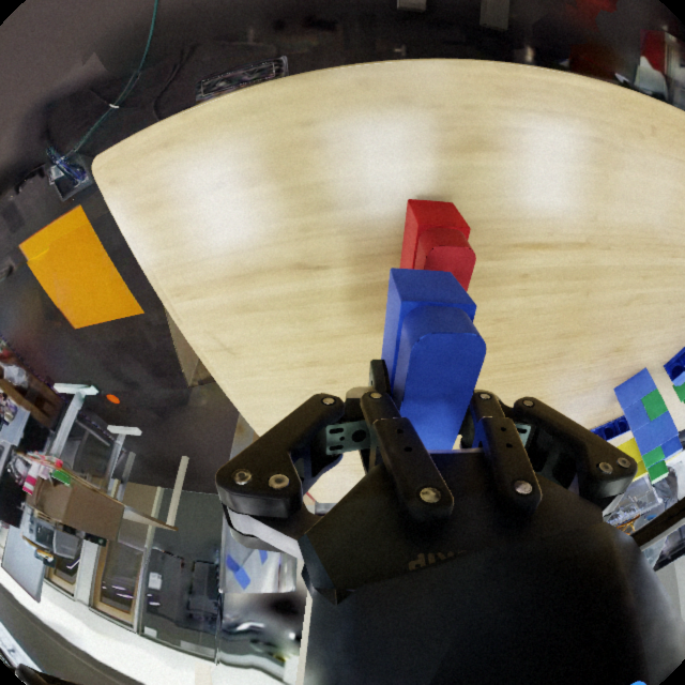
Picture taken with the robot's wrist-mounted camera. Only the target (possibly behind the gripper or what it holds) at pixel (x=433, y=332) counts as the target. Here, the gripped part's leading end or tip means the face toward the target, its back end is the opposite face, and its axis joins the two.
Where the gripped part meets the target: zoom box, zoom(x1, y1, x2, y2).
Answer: zoom(200, 150, 570, 520)
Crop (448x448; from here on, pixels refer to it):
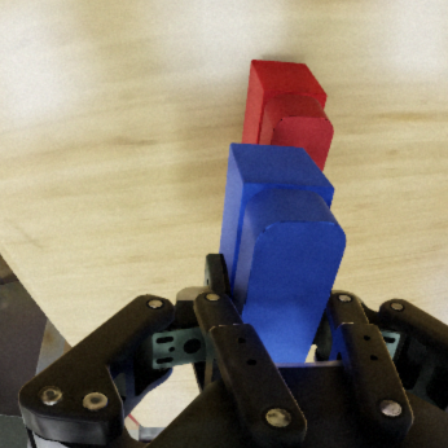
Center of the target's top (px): (282, 220)
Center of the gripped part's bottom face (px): (248, 270)
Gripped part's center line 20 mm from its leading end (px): (255, 298)
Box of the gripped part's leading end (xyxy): [206, 142, 304, 355]
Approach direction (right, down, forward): [0.01, -0.73, 0.68]
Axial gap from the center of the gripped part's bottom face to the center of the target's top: 25.9 mm
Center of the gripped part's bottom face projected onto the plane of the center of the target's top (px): (243, 231)
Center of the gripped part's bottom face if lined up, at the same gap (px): (291, 259)
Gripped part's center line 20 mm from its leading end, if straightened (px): (253, 305)

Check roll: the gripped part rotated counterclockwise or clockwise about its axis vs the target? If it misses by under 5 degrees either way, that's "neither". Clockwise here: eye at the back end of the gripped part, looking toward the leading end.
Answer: neither

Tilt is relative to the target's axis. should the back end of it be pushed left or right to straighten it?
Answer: left

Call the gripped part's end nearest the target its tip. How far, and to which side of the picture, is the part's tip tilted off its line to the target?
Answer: 4° to the left

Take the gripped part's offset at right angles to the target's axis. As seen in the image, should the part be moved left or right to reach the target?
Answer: Right

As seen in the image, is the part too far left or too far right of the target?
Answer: Too far left

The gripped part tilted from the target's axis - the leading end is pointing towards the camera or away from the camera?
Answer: Away

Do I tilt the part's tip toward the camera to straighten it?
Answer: Yes.
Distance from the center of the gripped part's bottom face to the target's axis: 21.3 mm
